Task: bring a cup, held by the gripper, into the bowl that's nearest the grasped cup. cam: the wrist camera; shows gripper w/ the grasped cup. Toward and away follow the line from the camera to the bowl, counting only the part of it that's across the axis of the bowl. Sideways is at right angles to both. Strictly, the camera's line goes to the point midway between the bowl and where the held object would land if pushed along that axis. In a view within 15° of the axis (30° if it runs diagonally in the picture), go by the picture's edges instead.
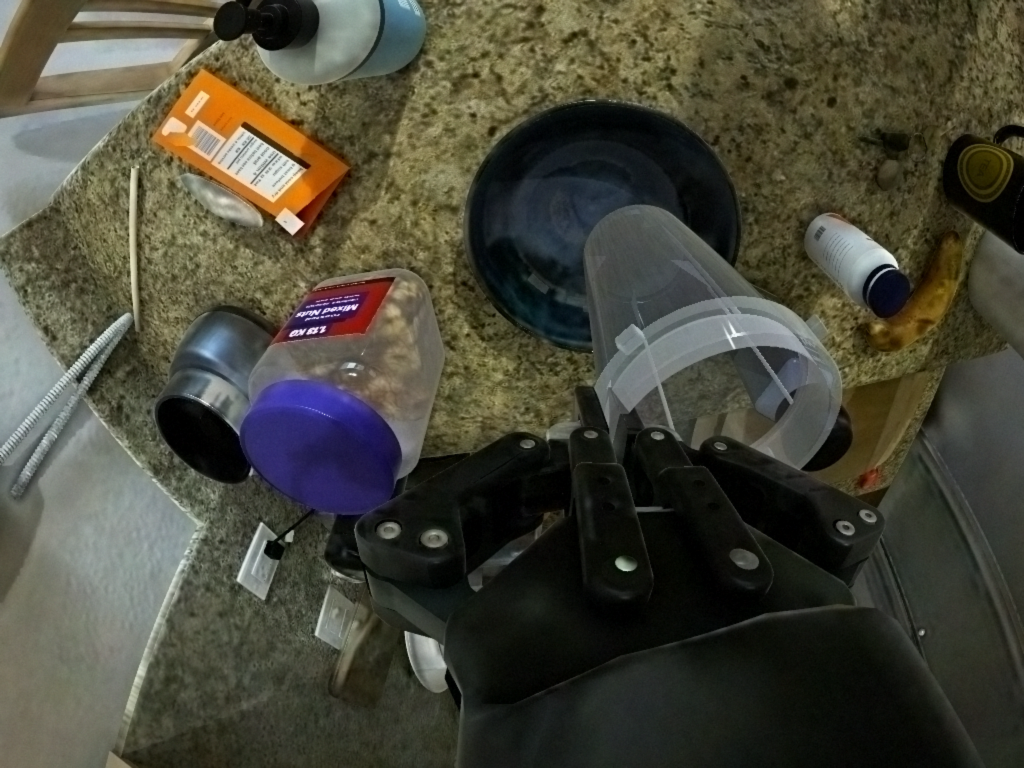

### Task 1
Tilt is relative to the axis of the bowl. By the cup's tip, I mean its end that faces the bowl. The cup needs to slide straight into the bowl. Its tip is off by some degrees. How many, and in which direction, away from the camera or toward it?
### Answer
2 degrees, toward the camera.

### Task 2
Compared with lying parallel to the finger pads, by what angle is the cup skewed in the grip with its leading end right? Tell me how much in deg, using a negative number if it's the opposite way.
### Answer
-2

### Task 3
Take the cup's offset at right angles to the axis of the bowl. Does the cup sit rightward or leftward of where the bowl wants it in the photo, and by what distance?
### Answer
Rightward, 13.8 mm

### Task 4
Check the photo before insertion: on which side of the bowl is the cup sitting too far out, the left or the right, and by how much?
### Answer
The right, 13.8 mm

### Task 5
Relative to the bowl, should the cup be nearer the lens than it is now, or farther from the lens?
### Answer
Nearer

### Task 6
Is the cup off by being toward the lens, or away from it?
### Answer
Away from the lens, 15.6 mm.

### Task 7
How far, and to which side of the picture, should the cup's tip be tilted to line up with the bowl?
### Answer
2° to the right

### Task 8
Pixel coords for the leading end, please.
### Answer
(637, 255)

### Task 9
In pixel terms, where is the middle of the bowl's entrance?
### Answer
(608, 240)

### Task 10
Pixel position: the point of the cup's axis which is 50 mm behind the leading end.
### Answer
(657, 293)

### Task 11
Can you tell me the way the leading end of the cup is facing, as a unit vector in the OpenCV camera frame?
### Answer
[0.00, -0.66, 0.75]

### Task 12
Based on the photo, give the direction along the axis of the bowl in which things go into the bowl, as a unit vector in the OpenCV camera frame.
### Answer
[0.05, -0.65, 0.76]

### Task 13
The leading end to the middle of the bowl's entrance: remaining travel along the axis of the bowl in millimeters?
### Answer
3.8 mm

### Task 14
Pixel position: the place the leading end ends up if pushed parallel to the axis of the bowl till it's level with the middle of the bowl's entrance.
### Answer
(636, 253)

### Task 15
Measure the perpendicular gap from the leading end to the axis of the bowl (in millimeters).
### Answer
20.8 mm
